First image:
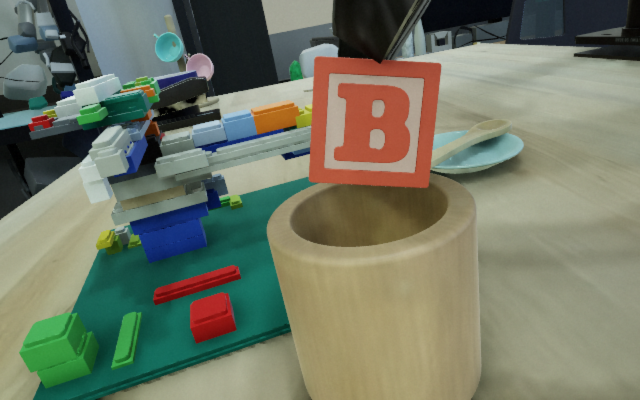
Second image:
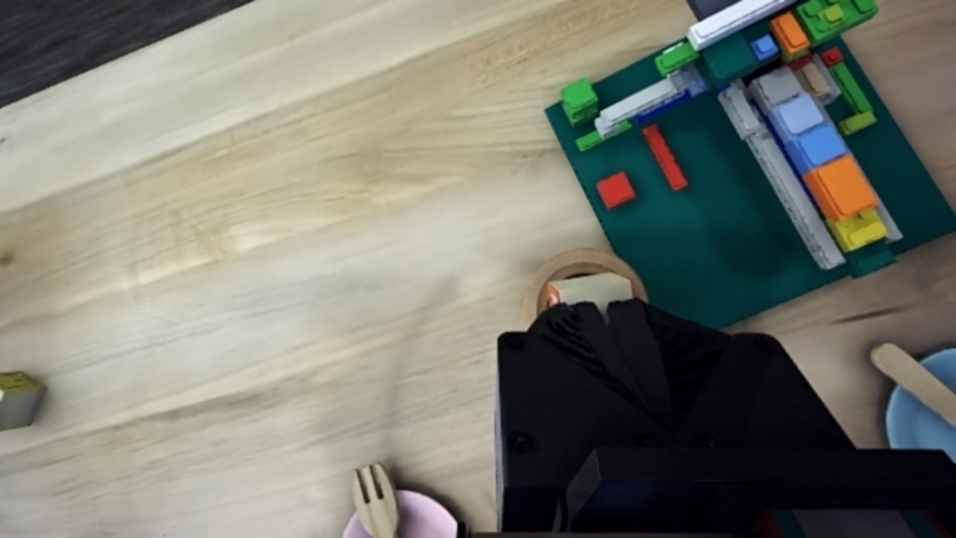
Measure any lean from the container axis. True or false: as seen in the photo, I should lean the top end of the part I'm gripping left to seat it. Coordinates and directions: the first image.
True
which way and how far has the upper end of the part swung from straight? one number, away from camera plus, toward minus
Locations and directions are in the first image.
+11.8°
